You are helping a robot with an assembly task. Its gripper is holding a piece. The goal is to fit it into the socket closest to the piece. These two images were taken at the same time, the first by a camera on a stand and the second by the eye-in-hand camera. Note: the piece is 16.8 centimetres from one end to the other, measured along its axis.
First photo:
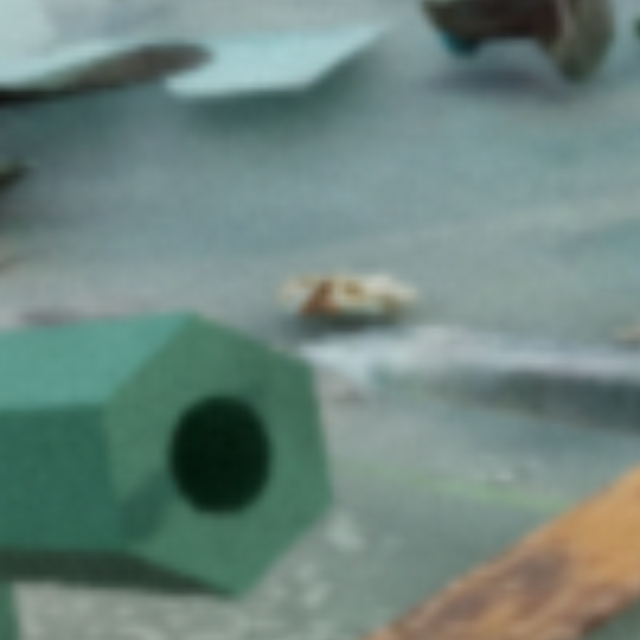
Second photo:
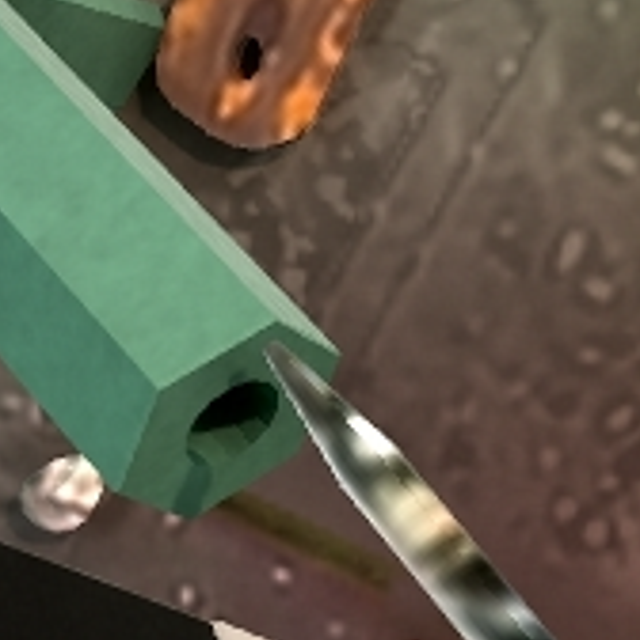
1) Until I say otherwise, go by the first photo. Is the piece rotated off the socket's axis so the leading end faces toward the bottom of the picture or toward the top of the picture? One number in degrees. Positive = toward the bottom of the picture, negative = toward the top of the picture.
-6

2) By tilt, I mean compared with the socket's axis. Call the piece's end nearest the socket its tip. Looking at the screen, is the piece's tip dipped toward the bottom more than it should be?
No

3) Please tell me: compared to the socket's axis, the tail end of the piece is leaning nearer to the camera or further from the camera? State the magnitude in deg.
nearer, 4°

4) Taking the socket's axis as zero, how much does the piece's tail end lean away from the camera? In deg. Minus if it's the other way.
-4

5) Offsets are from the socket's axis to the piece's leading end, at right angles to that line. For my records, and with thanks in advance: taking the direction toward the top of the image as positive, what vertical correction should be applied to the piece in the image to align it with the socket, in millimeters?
-8.2 mm

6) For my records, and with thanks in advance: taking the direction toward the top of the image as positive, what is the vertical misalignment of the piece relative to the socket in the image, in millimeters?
+8.2 mm

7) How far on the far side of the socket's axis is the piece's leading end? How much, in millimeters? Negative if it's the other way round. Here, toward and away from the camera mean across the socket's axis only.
7.3

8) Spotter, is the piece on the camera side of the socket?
No
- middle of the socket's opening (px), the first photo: x=221, y=456
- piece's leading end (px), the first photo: x=310, y=348
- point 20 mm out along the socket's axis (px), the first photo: x=364, y=454
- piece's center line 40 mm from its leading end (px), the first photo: x=610, y=390
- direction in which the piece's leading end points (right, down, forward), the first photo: [-0.50, -0.12, 0.86]
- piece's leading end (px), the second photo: x=270, y=346
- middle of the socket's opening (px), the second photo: x=232, y=423
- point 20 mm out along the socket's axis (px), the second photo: x=371, y=578
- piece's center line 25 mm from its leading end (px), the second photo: x=452, y=569
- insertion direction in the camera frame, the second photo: [-0.65, -0.61, 0.45]
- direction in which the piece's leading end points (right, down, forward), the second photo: [-0.63, -0.69, 0.36]
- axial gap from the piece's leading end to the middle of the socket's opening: 2.3 mm
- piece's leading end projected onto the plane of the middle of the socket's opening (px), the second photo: x=254, y=329
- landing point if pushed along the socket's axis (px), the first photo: x=294, y=349
